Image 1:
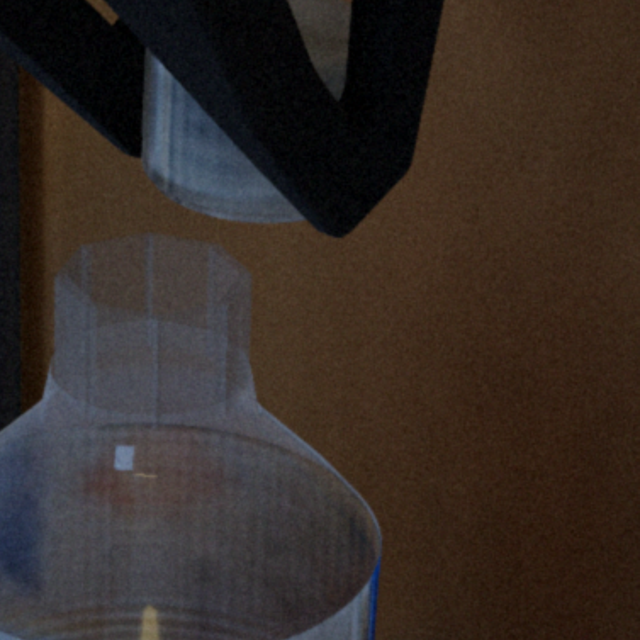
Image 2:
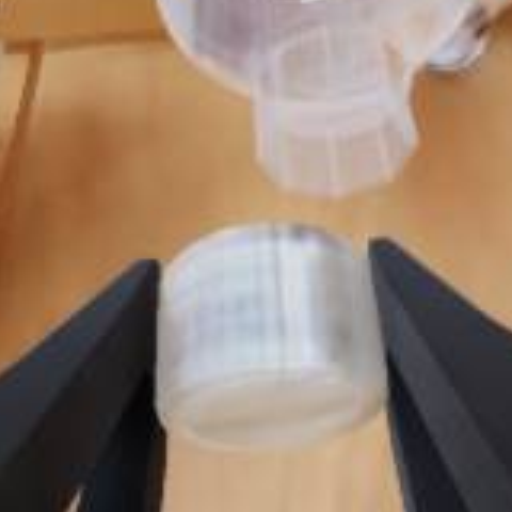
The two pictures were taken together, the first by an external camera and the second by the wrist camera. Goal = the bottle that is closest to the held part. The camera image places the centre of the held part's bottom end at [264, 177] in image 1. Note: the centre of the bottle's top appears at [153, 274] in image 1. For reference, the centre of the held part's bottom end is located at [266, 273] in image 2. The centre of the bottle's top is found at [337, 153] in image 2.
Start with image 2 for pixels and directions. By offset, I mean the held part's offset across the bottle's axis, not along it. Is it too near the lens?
No
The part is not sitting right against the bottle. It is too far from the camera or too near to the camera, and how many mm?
Too far from the camera, by 6 mm.
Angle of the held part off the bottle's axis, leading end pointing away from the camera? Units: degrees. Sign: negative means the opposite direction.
0
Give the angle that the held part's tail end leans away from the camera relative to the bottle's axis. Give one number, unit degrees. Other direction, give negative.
0
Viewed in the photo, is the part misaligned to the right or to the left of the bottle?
Left
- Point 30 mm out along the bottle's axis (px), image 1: [157, 49]
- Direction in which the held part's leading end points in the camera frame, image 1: [0.01, 0.88, 0.47]
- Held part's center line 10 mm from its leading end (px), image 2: [270, 342]
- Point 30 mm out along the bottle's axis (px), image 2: [367, 350]
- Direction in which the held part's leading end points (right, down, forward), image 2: [-0.09, -0.71, 0.70]
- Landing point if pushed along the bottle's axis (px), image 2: [261, 185]
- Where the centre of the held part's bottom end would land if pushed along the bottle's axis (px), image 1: [260, 288]
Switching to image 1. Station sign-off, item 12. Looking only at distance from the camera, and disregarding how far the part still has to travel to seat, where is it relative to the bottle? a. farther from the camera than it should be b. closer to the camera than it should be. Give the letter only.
b
